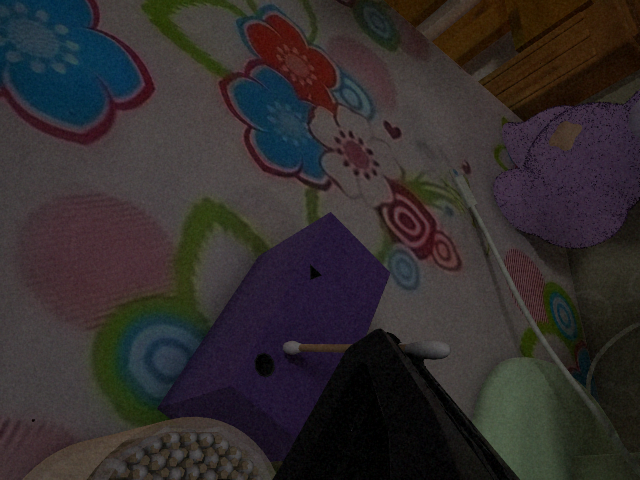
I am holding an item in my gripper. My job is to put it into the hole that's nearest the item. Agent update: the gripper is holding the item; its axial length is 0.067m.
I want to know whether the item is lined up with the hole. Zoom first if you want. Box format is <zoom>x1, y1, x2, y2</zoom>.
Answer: <zoom>220, 290, 350, 420</zoom>
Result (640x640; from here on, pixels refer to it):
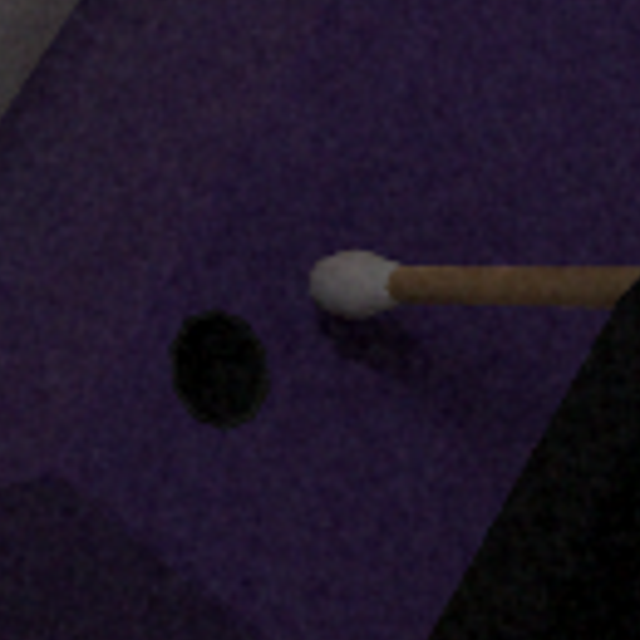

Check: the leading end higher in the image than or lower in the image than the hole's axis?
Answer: Higher

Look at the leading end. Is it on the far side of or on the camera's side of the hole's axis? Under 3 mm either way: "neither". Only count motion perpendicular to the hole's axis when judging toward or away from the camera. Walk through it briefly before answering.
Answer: Leading end at (321, 283), hole at (220, 368)
Gap along the axis ≈ 4.9 mm
Pushed straight in, it lands at (277, 299)
Its miss has a component of 75.2 px away from the camera
Scale that way ≈ 12.77 px/mm
Offset = 75.2 / 12.77 = 5.9 mm
=> Far side

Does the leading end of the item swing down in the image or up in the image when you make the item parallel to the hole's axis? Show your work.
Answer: Leading end at (321, 283)
30 mm back along its center line: (601, 288)
If it were straight, that would be at (638, 169)
The difference has a component of 100.5 px down in the image
At about 18.66 px/mm, that's 100.5 / 18.66 = 5.4 mm
Its rear end leans asin(5.4 / 30) = 10° that way, so its leading end points up in the image
=> Down

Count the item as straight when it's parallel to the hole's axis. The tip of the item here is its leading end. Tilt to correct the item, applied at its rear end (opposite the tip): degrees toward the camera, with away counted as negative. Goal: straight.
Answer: -9°

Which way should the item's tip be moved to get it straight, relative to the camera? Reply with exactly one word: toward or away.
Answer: toward

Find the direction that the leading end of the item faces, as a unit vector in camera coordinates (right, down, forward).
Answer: [-0.56, 0.16, 0.81]

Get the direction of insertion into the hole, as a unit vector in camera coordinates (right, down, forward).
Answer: [-0.63, 0.36, 0.69]
